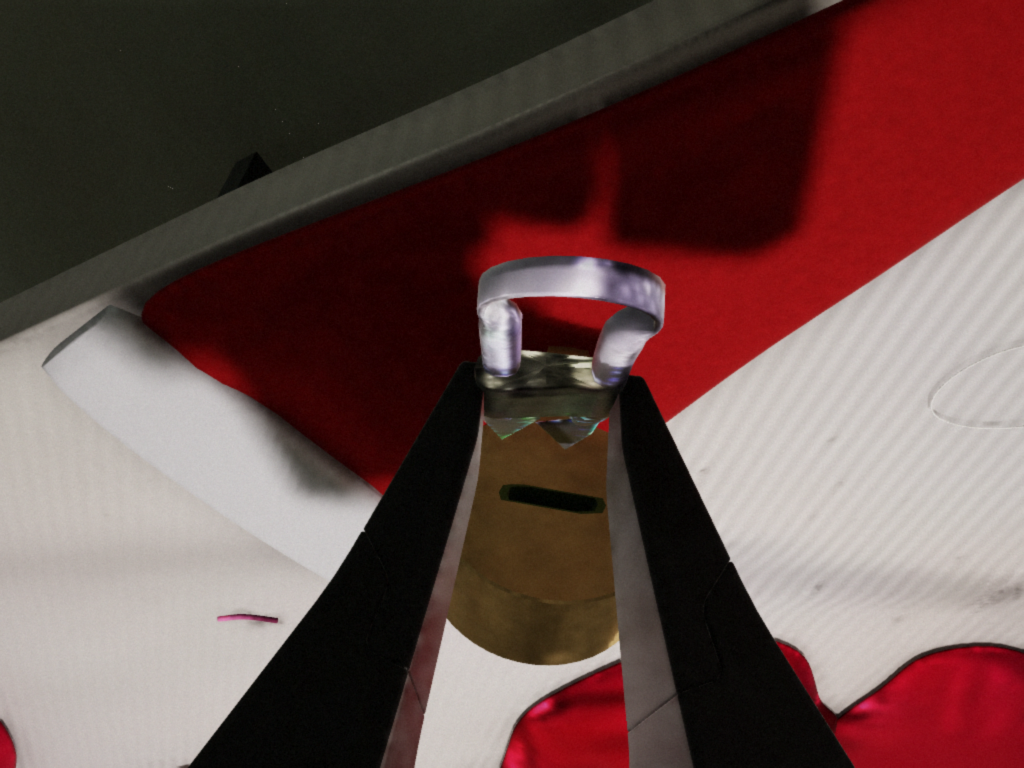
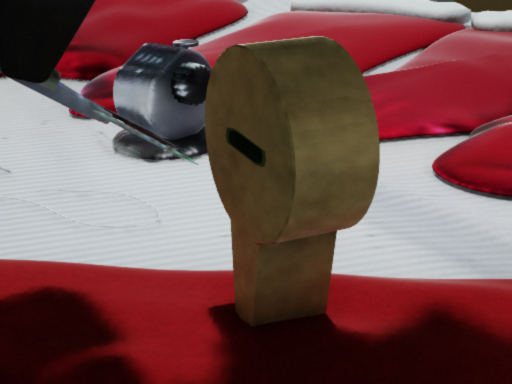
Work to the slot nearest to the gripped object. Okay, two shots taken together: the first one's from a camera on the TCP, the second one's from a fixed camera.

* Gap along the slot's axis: 19.8 mm
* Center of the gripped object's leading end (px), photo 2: (190, 157)
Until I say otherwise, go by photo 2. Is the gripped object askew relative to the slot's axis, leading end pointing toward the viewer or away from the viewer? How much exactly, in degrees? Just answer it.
16° away
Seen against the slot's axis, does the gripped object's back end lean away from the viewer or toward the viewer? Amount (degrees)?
16° toward
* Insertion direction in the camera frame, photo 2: [0.89, -0.16, 0.42]
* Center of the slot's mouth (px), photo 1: (552, 499)
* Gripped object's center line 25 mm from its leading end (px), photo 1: (538, 423)
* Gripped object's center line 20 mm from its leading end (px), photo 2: (130, 126)
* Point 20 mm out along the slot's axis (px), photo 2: (179, 156)
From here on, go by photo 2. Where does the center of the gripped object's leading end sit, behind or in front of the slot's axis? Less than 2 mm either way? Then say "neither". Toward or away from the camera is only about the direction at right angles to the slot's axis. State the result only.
In front
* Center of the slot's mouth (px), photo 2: (245, 146)
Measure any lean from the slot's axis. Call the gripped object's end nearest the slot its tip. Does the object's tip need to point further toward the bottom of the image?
No
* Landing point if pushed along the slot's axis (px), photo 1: (522, 501)
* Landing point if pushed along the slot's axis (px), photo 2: (256, 146)
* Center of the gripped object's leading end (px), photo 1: (533, 444)
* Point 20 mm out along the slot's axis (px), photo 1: (565, 441)
